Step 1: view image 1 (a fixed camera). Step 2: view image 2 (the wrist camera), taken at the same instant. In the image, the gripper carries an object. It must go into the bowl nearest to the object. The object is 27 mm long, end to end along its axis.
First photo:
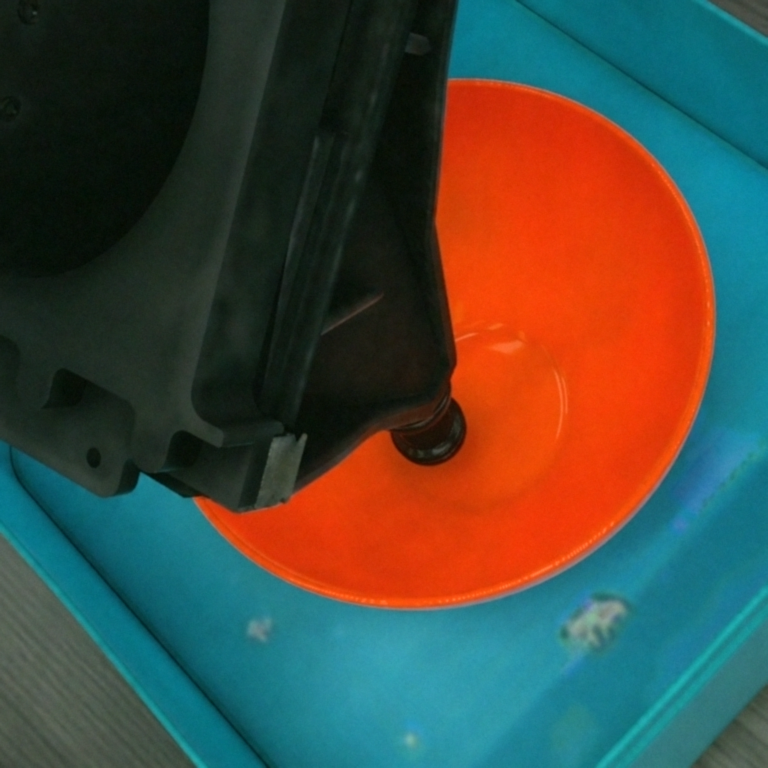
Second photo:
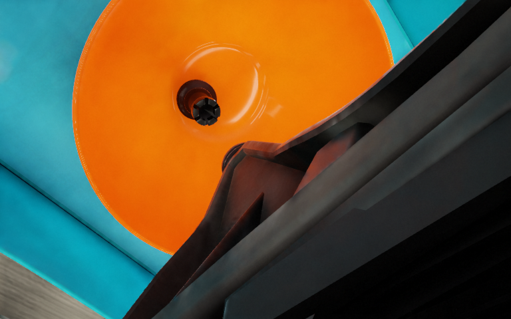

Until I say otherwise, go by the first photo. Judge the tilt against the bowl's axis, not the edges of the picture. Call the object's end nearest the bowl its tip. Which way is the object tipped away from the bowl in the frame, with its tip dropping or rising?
dropping

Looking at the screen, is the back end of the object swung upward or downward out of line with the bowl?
upward

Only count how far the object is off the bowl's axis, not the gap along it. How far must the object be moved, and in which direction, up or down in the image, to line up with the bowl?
15.5 mm up

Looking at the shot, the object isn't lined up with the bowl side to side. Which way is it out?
Left
